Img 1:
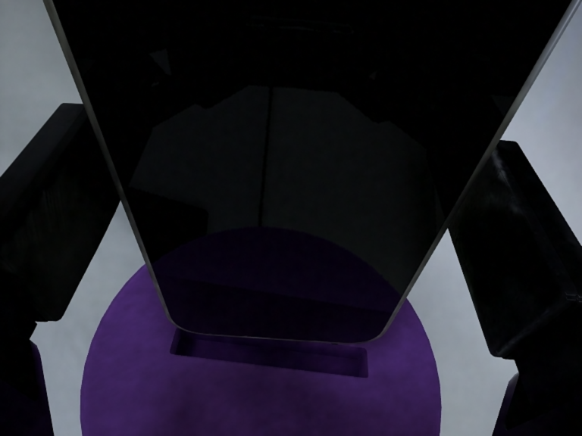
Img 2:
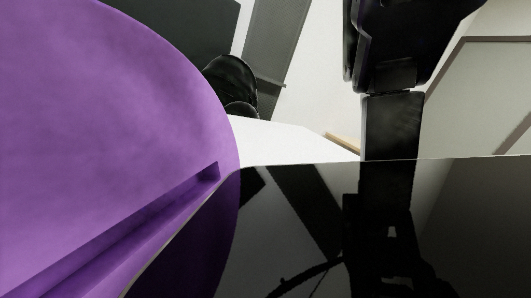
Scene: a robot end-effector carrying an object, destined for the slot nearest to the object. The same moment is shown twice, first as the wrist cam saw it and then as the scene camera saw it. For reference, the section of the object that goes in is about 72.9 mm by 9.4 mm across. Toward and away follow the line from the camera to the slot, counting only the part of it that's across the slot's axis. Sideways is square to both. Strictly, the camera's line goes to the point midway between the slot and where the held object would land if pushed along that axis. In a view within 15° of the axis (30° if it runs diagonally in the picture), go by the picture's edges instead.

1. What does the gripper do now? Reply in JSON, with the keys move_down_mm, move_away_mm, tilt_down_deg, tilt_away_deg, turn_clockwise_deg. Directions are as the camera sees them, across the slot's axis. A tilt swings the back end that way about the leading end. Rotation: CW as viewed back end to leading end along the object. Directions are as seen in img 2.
{"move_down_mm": -2.4, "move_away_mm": -2.0, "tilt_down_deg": 3, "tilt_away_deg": -3, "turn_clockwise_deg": 2}
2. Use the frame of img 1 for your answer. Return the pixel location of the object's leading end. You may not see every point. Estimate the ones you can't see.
[276, 328]
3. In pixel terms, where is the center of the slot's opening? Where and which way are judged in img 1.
[271, 351]
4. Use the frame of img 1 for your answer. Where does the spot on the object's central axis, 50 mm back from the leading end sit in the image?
[284, 243]
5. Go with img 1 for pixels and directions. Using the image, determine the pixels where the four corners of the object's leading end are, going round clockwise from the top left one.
[195, 310], [358, 321], [360, 346], [190, 335]
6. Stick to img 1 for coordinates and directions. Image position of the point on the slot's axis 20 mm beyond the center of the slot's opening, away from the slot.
[277, 328]
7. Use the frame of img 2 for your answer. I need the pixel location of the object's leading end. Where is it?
[199, 218]
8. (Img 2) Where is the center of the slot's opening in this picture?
[167, 208]
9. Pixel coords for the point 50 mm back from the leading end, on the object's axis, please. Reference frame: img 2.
[350, 223]
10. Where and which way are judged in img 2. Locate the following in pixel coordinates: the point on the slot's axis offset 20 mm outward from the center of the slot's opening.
[213, 211]
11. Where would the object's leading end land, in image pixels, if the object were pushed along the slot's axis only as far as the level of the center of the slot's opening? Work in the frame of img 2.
[169, 215]
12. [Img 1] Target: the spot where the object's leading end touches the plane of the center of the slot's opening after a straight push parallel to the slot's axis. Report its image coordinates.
[272, 343]
